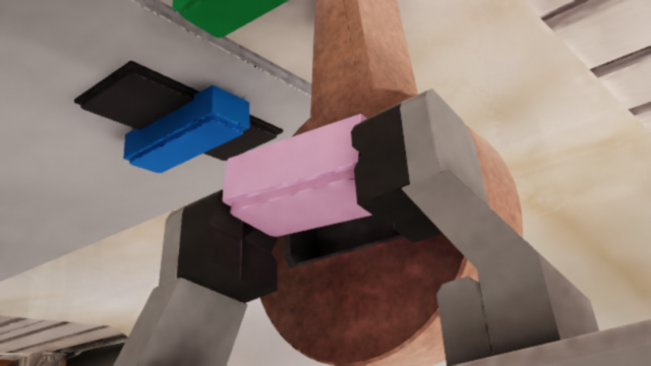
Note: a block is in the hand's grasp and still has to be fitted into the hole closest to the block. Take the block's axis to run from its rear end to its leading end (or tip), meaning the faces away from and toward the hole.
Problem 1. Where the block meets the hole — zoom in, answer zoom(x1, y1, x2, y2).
zoom(210, 16, 560, 366)
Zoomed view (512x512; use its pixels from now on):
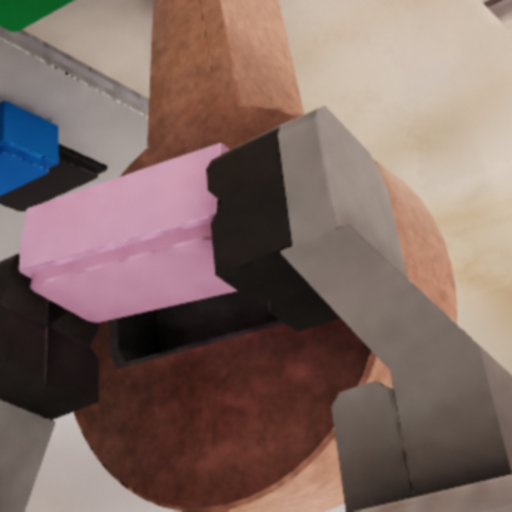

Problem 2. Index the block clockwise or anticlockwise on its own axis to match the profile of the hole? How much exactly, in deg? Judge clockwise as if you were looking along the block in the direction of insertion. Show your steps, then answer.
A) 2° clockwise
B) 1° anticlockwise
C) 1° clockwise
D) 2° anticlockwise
Across its leading end, its midline runs from (182, 308) to (189, 231)
Matched to the hole, that would run from (184, 308) to (187, 232)
So it's rolled about 2° clockwise
=> D

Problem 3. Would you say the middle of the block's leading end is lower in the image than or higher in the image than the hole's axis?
Higher

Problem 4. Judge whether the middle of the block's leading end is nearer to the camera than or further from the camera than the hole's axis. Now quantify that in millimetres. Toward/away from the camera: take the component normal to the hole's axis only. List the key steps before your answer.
Leading end at (186, 269), hole at (200, 297)
Gap along the axis ≈ 9.2 mm
Pushed straight in, it lands at (227, 284)
Its miss has a component of 20.9 px nearer to the camera
Scale that way ≈ 5.27 px/mm
Offset = 20.9 / 5.27 = 4.0 mm
=> 4.0 mm nearer

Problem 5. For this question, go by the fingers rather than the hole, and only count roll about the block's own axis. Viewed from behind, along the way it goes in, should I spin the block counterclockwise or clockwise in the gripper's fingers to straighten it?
counterclockwise

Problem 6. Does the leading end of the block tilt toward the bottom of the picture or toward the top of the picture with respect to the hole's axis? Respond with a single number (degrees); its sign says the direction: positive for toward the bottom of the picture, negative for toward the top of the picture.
+10

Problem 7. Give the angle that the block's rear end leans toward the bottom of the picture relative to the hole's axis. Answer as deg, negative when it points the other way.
-10
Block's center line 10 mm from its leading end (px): (140, 238)
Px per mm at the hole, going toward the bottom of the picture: 6.9
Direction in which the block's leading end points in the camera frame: [0.60, 0.42, 0.69]
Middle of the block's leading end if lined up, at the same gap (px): (158, 283)
